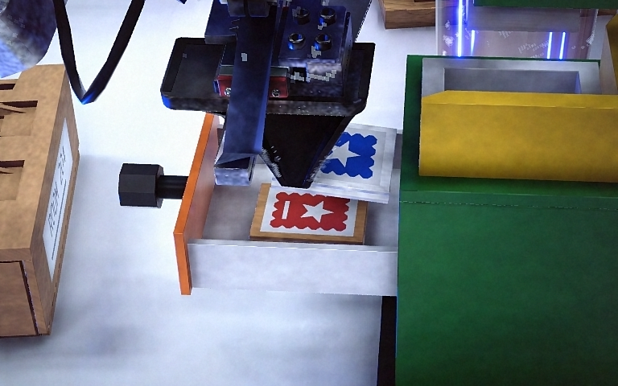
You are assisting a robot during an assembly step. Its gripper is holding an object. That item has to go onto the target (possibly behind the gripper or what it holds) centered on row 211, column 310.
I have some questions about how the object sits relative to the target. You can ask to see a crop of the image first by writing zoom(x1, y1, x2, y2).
zoom(200, 20, 490, 310)
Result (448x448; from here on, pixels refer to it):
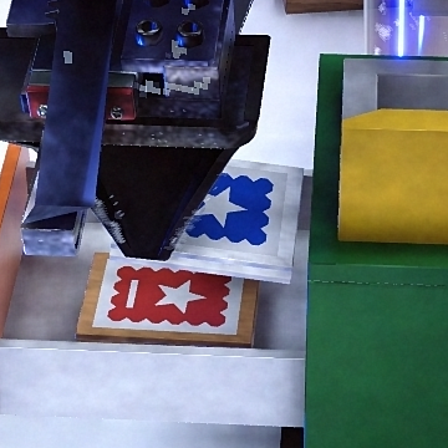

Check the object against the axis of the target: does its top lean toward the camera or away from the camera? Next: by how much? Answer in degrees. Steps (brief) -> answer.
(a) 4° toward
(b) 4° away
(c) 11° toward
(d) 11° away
If it were straight, the object would be seen about 53° from end-on
It's seen about 42° from end-on
Its top leans 53 - 42 = 11° toward the camera, so its lower end points away from the camera
So: c

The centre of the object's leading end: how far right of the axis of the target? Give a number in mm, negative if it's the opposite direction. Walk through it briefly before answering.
Lower end at [207, 221], target at [170, 296]
Gap along the axis ≈ 22.1 mm
Pushed straight on, it lands at [208, 295]
Its miss has a component of 38.7 px right
Scale that way ≈ 4.18 px/mm
Offset = 38.7 / 4.18 = 9.3 mm
So: +9.3

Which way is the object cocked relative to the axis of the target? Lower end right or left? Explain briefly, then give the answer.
Lower end at [207, 221]
10 mm back along its center line: [210, 192]
If it were straight, that would be at [206, 187]
The difference has a component of 3.4 px right
At about 4.37 px/mm, that's 3.4 / 4.37 = 0.8 mm
Its top leans asin(0.8 / 10) = 5° that way, so its lower end points left
So: left
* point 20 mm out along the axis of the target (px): [167, 230]
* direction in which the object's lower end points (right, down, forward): [-0.05, 0.65, 0.76]
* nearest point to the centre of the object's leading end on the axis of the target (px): [167, 222]
